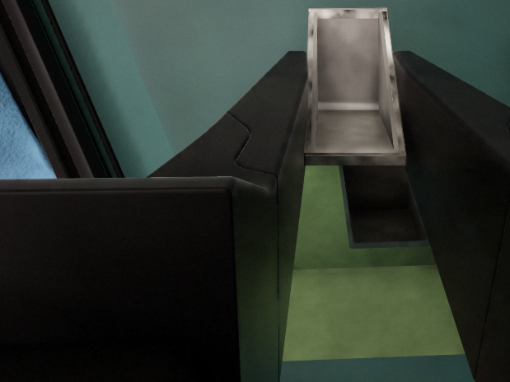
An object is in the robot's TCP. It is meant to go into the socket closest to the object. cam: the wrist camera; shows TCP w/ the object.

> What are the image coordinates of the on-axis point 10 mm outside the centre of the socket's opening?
(385, 159)

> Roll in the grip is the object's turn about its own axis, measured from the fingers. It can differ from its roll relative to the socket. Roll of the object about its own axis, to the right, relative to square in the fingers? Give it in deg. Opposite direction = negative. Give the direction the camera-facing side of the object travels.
-4

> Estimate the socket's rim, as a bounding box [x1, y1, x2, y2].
[341, 158, 440, 242]

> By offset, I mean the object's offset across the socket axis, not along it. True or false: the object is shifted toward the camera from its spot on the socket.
True

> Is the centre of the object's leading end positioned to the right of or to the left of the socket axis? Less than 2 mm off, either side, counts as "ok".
left

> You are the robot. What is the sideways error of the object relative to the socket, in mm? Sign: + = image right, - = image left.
-7.9 mm

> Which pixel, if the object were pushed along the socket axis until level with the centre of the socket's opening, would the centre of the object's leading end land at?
(351, 238)

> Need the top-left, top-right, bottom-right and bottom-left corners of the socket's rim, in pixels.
(341, 160), (409, 158), (440, 239), (353, 242)

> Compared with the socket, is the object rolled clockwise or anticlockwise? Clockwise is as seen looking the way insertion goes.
clockwise

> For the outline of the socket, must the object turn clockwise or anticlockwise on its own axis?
anticlockwise

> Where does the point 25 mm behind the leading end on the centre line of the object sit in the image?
(350, 22)

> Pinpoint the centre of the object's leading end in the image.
(350, 140)

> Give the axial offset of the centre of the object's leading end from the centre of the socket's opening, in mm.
24.1 mm

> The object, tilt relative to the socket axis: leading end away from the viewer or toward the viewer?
toward

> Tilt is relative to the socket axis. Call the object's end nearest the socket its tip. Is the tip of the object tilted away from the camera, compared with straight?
No

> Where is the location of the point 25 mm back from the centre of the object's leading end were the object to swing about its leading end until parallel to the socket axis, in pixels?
(350, 27)

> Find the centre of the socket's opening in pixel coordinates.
(385, 195)

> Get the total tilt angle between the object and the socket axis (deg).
12°
